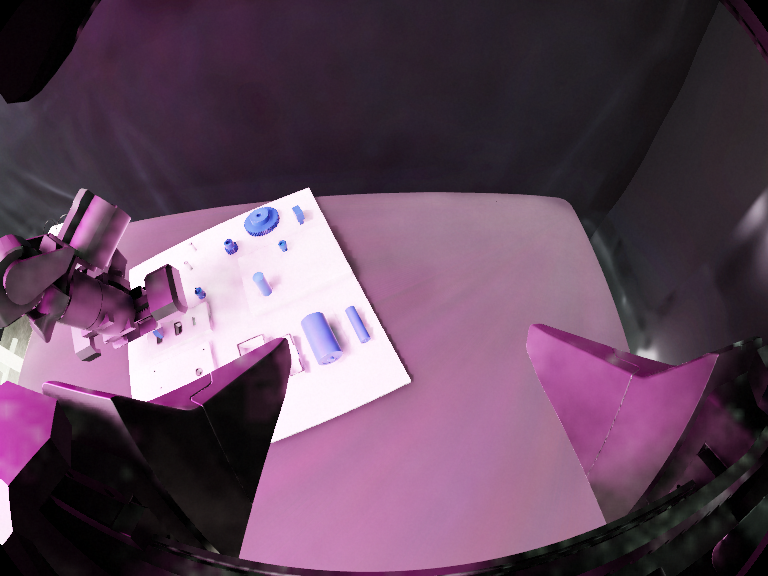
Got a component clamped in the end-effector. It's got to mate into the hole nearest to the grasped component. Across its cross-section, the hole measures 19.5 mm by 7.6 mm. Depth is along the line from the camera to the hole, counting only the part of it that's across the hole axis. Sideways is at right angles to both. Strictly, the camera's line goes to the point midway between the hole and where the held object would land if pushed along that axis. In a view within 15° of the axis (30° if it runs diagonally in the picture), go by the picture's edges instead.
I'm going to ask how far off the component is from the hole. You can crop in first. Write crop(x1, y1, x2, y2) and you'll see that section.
crop(110, 290, 210, 390)
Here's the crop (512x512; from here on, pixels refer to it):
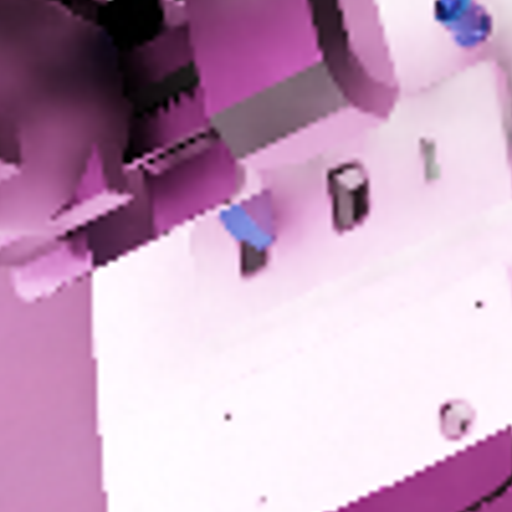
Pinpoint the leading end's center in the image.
[265, 220]
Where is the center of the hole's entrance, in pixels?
[253, 241]
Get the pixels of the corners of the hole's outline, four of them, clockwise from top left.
[241, 218], [260, 208], [265, 265], [246, 274]
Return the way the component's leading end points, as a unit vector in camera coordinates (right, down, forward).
[0.04, 0.54, 0.84]
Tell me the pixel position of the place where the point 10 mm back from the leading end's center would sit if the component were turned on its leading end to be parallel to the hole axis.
[246, 206]
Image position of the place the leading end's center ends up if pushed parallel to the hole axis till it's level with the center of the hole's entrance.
[268, 222]
